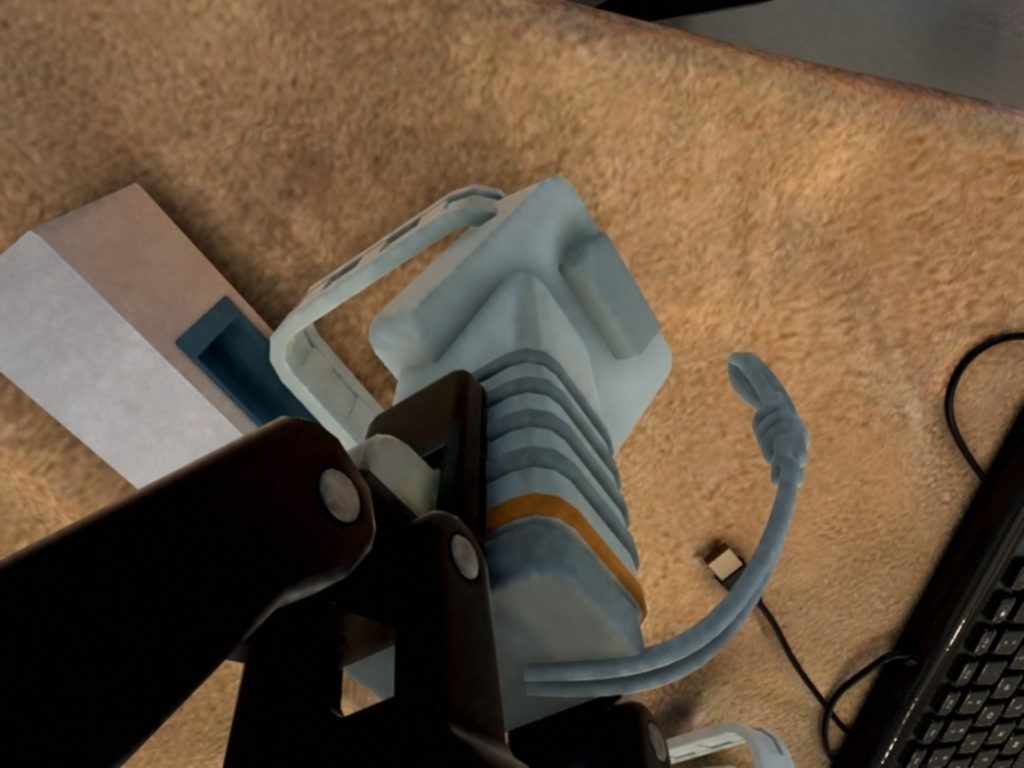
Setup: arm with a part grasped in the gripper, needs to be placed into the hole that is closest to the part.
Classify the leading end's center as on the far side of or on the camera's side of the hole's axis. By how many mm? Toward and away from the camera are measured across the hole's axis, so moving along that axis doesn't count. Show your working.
Leading end at (351, 422), hole at (315, 435)
Gap along the axis ≈ 6.3 mm
Pushed straight in, it lands at (335, 432)
Its miss has a component of 19.0 px away from the camera
Scale that way ≈ 1.95 px/mm
Offset = 19.0 / 1.95 = 9.7 mm
=> 9.7 mm to the far side
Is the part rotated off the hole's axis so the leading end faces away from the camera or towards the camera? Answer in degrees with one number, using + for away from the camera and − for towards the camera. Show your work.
If it were straight, the part would be seen about 58° from end-on
It's seen about 60° from end-on
Its tail end leans 60 - 58 = 2° away from the camera, so its leading end points towards the camera
=> -2
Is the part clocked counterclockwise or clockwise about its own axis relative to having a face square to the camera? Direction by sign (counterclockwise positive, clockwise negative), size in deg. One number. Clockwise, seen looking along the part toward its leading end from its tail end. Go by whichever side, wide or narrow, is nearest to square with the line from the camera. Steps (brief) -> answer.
Across its leading end, its midline runs from (282, 345) to (413, 491)
Square to the camera, that would run from (298, 334) to (403, 509)
So it's rolled about 20° counterclockwise
=> 20
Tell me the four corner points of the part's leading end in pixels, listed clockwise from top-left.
(295, 327), (419, 467), (406, 517), (266, 366)
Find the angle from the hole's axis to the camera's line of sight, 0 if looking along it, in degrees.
55
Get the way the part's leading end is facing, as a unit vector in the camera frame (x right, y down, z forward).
[-0.84, 0.46, 0.29]
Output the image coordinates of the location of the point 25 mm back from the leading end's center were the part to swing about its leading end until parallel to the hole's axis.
(416, 384)
